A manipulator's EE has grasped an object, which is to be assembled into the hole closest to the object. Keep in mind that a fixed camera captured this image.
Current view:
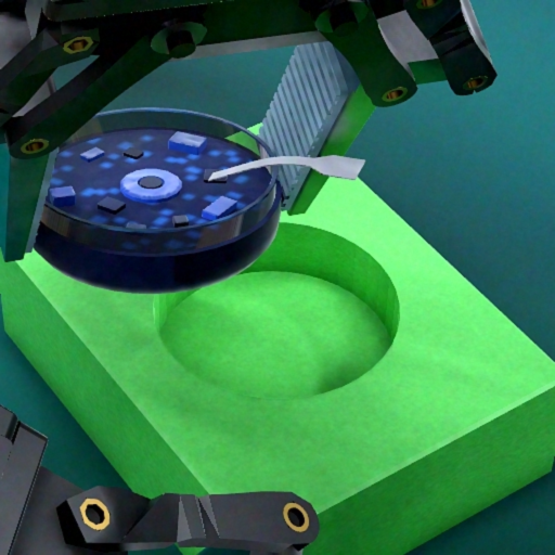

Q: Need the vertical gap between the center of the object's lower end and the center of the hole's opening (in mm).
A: 32.3 mm

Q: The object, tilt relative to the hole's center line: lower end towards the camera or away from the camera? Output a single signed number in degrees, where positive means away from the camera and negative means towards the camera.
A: -12

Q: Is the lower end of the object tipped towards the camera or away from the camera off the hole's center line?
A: towards

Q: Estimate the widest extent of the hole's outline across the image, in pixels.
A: 247 px

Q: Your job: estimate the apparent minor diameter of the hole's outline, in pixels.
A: 176 px

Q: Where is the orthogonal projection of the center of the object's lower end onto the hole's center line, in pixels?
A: (280, 219)

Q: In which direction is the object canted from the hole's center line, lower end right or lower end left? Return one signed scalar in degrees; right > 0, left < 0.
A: -1

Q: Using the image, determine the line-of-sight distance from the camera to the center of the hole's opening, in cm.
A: 49.6 cm

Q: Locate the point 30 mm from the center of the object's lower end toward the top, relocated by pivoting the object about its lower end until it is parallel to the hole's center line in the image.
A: (148, 146)

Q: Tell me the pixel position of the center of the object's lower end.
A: (151, 235)

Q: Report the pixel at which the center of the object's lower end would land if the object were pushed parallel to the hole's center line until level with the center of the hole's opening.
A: (153, 322)

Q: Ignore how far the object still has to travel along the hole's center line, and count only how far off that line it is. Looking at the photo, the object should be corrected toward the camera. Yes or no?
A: No

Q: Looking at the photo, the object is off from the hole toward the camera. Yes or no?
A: Yes

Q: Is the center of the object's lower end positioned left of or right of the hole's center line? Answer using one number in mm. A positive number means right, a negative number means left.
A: -33.2

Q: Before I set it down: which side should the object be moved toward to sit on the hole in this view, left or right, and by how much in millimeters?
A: Right, 33.2 millimeters

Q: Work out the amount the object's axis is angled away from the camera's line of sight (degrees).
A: 59 deg

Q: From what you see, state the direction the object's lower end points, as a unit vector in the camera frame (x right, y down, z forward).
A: [-0.03, 0.84, 0.54]

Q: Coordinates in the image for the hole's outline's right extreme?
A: (399, 306)
